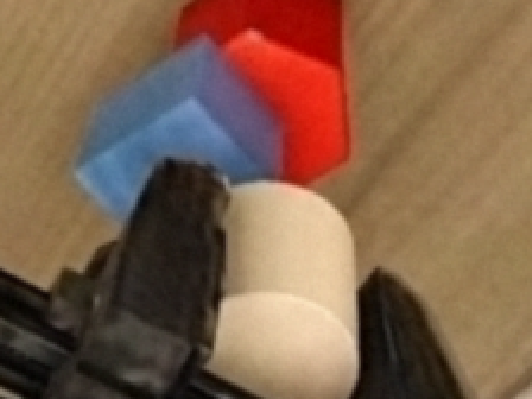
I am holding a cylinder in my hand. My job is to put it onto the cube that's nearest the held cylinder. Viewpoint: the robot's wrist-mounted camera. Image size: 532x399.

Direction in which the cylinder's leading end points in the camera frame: [0.07, -0.51, 0.86]
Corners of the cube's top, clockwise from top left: (68, 175), (193, 94), (282, 199), (159, 271)
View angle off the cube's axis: 33°

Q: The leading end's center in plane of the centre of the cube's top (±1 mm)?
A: No
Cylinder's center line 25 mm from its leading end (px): (259, 351)
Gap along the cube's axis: 29 mm

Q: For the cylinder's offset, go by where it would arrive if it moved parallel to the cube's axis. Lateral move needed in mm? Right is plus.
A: -18 mm

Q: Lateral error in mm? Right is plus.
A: 18 mm
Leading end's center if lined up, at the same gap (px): (158, 276)
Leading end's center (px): (266, 252)
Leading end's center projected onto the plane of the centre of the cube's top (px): (272, 164)
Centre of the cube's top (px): (175, 187)

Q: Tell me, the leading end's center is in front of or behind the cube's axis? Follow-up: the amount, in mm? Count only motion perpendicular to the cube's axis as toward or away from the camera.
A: In front, 8 mm

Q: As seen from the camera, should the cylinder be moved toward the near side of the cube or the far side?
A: far
